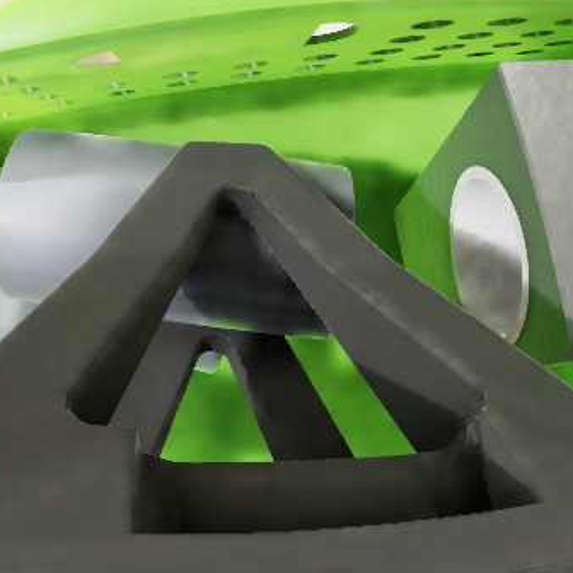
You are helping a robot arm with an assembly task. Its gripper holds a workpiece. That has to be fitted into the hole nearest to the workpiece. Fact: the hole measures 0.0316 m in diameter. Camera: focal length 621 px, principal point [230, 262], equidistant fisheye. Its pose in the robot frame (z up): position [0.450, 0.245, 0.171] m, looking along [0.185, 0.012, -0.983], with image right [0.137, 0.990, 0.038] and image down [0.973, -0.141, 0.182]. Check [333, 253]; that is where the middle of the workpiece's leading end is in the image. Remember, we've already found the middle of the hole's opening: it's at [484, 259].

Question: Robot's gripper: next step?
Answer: Swing the workpiece's rear end 15° down in the image, pivoting on its leading end. Move the workpiece 5.3 mm down in the image and 5.3 mm away from the camera. Then push it straight in.
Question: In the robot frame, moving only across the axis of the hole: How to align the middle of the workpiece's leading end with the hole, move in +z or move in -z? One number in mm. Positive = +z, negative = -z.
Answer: -4.1
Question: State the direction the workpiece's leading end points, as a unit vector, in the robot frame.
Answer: [0.26, 0.96, 0.03]
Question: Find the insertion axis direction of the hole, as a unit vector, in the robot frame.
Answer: [0.00, 1.00, 0.00]
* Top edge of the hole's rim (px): [471, 179]
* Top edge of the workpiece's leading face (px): [342, 168]
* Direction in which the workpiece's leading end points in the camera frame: [0.99, 0.13, 0.03]
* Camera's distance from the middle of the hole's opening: 12.4 cm
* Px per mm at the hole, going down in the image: 5.1
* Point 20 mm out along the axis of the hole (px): [388, 274]
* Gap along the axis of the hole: 30.9 mm
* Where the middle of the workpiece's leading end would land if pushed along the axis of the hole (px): [491, 230]
